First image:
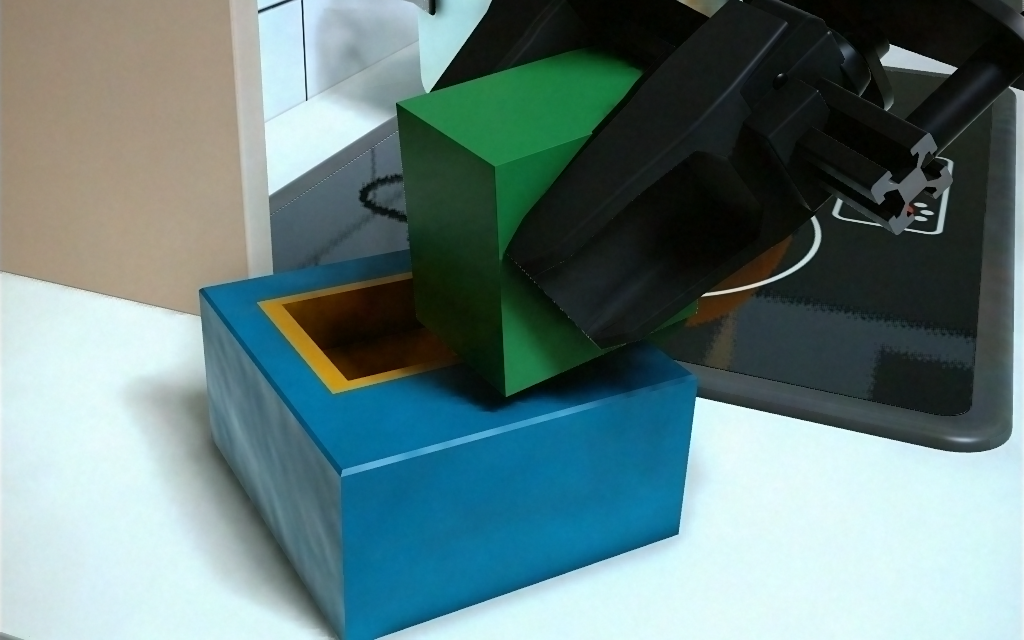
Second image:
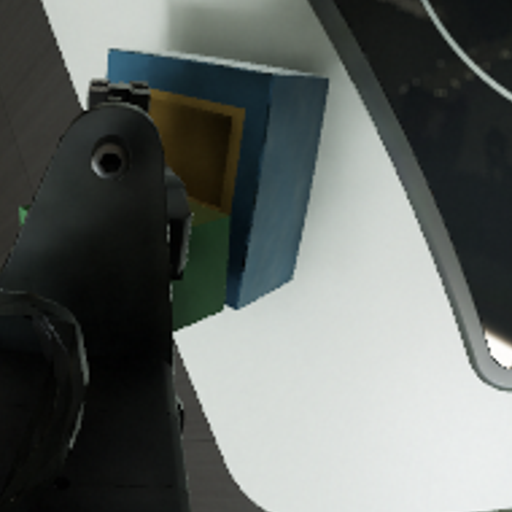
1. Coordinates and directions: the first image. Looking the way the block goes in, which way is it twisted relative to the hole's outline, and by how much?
Counterclockwise, 4°
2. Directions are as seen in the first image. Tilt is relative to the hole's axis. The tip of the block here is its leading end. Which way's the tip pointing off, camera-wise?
Away from the camera.
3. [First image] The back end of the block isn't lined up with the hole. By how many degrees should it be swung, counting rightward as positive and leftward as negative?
+4°
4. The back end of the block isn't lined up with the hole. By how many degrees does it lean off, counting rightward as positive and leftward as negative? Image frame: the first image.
-4°
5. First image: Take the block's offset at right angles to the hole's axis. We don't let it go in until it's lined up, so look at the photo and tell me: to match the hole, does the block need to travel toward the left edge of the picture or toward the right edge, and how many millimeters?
Toward the left edge, 22 mm
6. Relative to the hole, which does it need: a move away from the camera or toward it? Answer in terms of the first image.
away
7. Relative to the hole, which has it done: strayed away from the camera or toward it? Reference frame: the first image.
toward
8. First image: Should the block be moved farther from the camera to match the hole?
Yes
